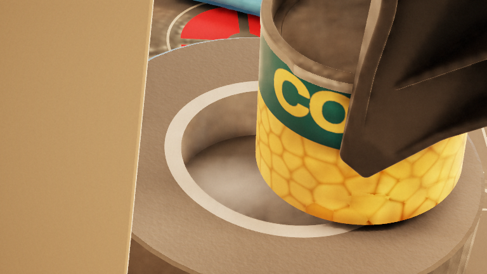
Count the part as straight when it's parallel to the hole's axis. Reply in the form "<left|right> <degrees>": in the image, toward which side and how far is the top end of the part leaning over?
left 5.3
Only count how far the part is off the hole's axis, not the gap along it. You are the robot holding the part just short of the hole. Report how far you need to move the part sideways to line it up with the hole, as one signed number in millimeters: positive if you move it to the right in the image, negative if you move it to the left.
-22.5 mm
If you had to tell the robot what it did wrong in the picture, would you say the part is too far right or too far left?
I'd say it's too far right.
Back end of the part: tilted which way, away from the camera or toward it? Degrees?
Toward the camera, 2.9°
